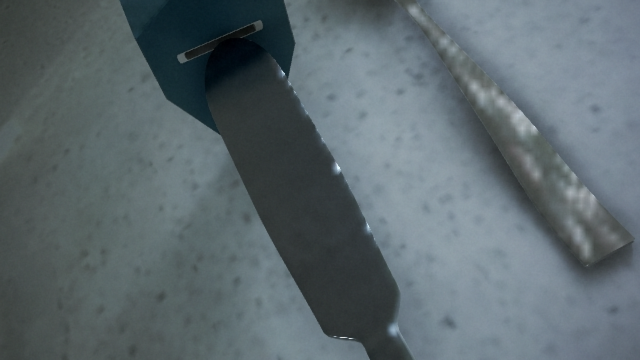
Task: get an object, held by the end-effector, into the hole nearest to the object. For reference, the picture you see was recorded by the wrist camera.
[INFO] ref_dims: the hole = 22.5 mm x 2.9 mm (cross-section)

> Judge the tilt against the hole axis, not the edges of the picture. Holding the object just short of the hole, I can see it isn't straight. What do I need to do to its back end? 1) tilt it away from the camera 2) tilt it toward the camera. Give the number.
2
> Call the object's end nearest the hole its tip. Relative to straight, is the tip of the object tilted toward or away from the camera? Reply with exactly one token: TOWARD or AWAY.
TOWARD
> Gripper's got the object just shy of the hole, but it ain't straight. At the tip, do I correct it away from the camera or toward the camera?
Away
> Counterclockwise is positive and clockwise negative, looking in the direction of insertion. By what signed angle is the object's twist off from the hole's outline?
+17°
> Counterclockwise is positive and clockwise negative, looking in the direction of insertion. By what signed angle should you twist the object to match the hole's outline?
-17°
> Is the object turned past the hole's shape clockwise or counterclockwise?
counterclockwise
